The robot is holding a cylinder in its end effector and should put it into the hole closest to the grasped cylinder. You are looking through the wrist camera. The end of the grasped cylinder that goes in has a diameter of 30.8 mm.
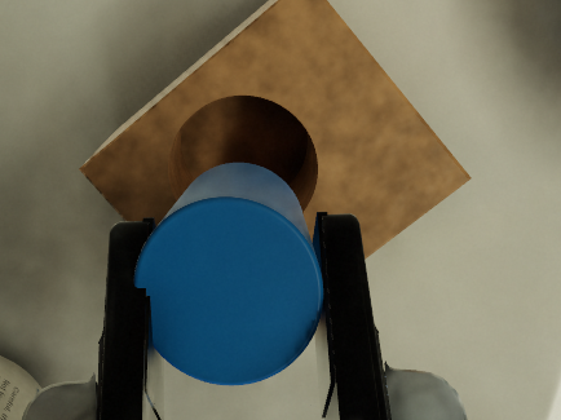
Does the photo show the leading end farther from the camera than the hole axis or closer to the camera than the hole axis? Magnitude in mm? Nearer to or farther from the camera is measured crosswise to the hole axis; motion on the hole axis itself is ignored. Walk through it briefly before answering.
Leading end at [239, 226], hole at [242, 169]
Gap along the axis ≈ 9.0 mm
Pushed straight in, it lands at [240, 215]
Its miss has a component of 45.6 px farther from the camera
Scale that way ≈ 3.92 px/mm
Offset = 45.6 / 3.92 = 11.6 mm
Final answer: Farther, 11.6 mm

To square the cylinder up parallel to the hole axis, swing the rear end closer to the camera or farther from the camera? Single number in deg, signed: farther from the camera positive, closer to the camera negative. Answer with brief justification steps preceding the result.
If it were straight, the cylinder would be seen about 18° from end-on
It's seen about 9° from end-on
Its rear end leans 18 - 9 = 9° closer to the camera, so its leading end points farther from the camera
Final answer: 9

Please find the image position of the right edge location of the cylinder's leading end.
[304, 229]

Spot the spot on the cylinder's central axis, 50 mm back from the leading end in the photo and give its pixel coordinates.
[234, 274]

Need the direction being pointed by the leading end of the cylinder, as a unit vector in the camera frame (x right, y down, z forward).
[0.05, -0.05, 1.00]

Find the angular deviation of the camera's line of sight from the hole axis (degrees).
13°
